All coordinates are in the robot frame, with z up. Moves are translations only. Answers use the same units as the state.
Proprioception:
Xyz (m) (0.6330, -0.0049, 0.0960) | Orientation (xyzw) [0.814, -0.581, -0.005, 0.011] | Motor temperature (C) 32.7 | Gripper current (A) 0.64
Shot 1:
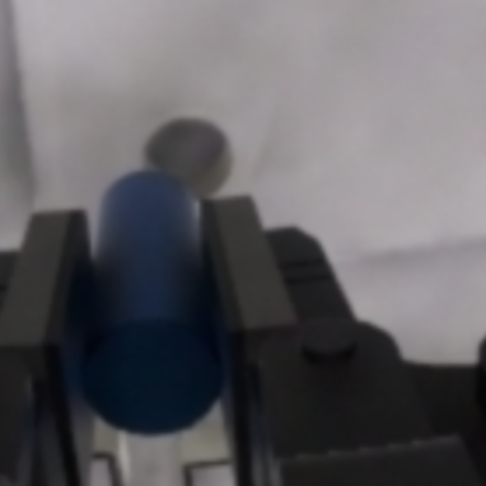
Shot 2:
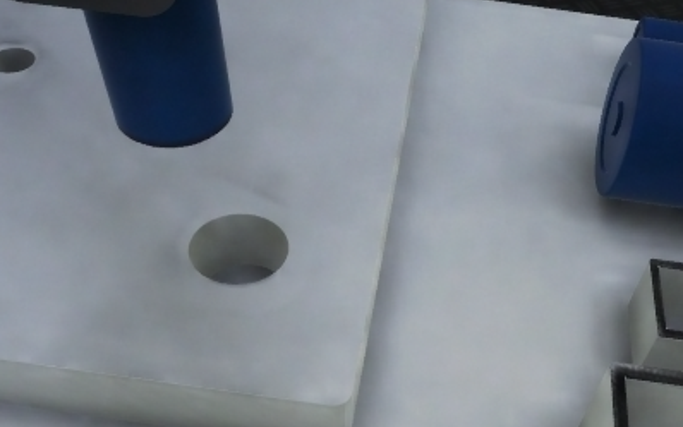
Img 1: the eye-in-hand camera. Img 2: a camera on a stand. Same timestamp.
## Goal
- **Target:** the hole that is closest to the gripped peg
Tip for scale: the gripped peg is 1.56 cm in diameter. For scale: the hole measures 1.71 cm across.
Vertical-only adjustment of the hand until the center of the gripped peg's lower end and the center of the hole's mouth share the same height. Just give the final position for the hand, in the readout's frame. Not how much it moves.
(0.6330, -0.0049, 0.0633)
